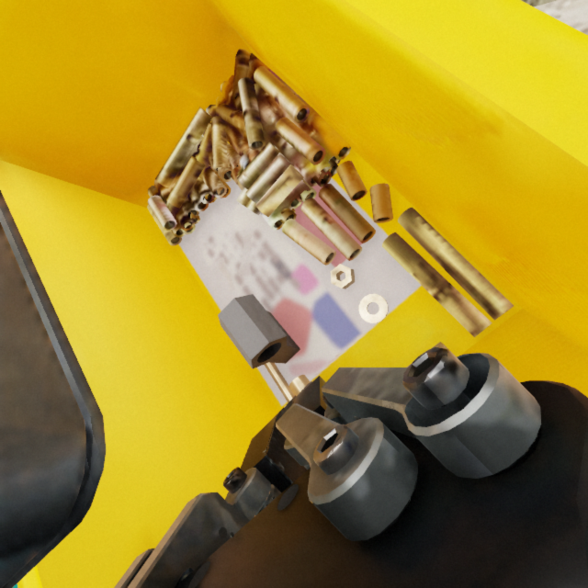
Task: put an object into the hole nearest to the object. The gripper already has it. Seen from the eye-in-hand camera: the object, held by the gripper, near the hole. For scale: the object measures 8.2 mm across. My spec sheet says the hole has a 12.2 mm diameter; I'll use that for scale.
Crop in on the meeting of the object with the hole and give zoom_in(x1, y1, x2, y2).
zoom_in(240, 330, 340, 430)
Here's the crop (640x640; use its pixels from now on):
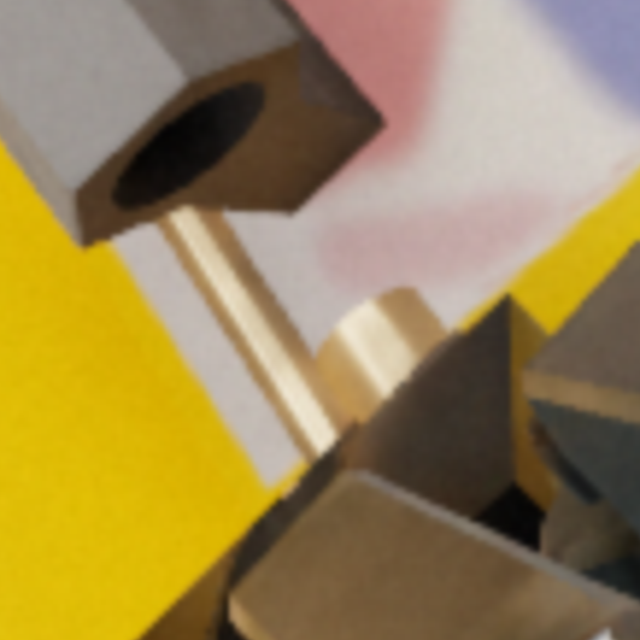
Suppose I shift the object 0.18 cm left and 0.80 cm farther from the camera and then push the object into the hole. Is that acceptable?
No. That move goes the wrong way. Tilt the object's back end 8° farther from the camera, pivoting on its leading end. Shift the object 0.18 cm left and 0.80 cm closer to the camera. Then slide it straight in.
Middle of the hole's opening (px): x=190, y=146
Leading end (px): x=367, y=329
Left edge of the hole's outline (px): x=114, y=206
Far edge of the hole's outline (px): x=209, y=169
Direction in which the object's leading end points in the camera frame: [-0.57, -0.64, 0.52]
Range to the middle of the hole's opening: 15.1 cm
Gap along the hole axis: 1.49 cm
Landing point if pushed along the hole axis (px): x=234, y=159
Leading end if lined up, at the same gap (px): x=327, y=324
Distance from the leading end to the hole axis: 0.82 cm
